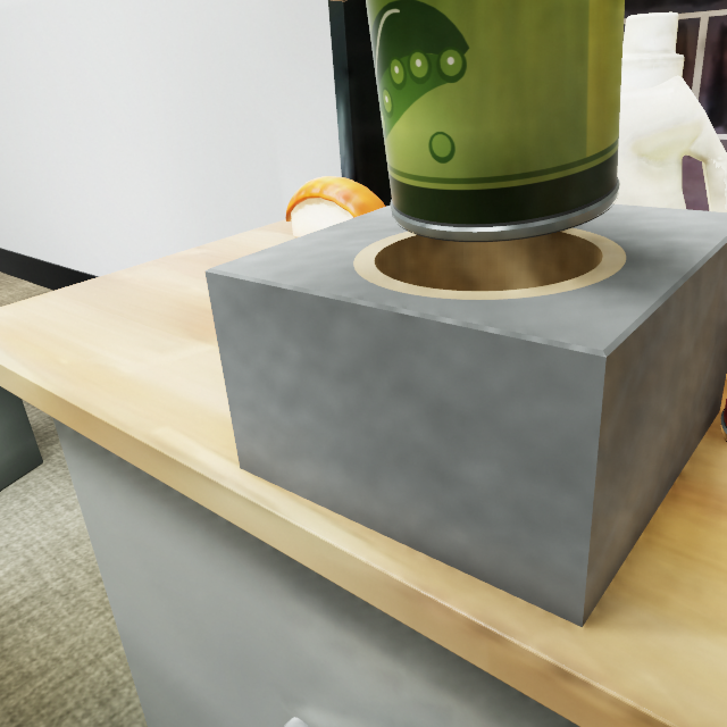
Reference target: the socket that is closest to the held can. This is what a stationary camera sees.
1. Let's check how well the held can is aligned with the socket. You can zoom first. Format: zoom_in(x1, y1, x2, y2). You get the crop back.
zoom_in(280, 0, 690, 410)
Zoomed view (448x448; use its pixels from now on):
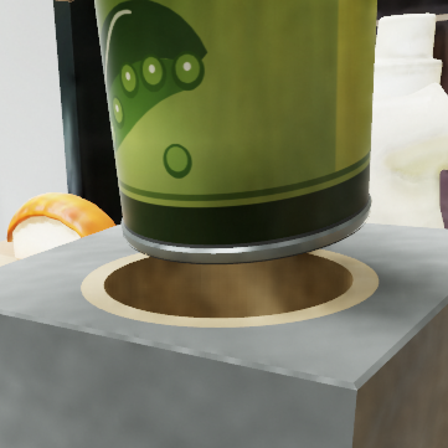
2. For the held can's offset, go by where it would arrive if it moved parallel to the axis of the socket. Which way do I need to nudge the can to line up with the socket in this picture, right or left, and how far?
Left, 3.1 mm
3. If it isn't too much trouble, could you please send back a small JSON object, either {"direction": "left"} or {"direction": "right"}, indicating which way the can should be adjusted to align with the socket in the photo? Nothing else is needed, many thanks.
{"direction": "left"}
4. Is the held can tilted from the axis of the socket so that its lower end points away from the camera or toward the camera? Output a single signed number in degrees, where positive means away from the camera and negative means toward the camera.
+6.5
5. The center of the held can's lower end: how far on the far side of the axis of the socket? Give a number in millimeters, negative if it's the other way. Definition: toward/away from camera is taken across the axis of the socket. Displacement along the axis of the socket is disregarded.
+1.1
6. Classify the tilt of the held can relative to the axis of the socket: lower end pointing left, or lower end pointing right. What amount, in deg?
3.5° right
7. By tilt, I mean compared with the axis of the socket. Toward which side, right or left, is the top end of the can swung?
left
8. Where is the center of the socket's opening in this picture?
[224, 277]
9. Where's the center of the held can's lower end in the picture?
[242, 218]
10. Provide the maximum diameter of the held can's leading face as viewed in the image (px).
249
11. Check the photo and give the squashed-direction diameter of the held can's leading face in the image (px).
80
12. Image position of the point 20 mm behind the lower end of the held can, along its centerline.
[236, 101]
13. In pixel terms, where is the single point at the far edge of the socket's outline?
[226, 247]
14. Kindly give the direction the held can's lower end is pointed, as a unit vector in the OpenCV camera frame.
[0.15, 0.85, 0.51]
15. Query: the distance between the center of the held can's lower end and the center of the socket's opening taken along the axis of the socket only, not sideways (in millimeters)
10.6
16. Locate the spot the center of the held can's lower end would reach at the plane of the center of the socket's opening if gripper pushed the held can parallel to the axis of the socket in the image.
[241, 275]
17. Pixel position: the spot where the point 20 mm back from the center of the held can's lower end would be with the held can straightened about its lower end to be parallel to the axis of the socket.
[244, 99]
